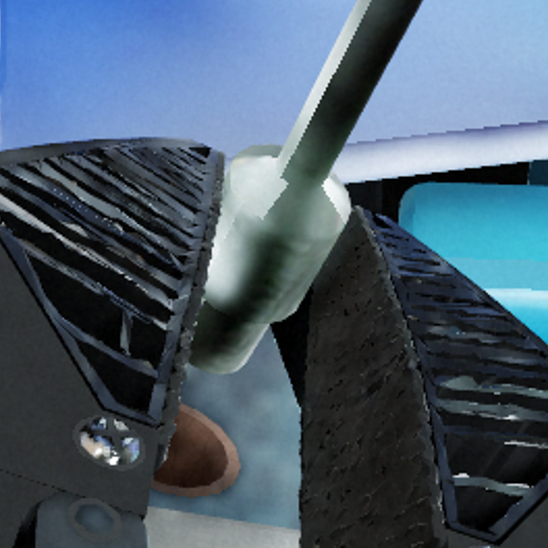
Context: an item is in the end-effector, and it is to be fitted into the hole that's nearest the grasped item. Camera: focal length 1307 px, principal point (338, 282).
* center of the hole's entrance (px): (166, 443)
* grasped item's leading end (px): (210, 342)
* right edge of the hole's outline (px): (227, 470)
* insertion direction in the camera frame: [-0.40, 0.81, 0.42]
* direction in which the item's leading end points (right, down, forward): [-0.39, 0.65, 0.65]
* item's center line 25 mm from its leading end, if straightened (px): (280, 189)
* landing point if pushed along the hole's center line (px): (159, 454)

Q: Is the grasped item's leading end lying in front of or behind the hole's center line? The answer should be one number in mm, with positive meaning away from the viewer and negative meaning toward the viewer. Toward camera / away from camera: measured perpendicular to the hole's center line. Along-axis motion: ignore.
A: -3.3

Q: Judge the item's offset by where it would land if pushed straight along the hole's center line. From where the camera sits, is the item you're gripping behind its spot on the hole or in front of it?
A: In front

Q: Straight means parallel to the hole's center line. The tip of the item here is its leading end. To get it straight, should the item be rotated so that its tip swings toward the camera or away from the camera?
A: Toward the camera
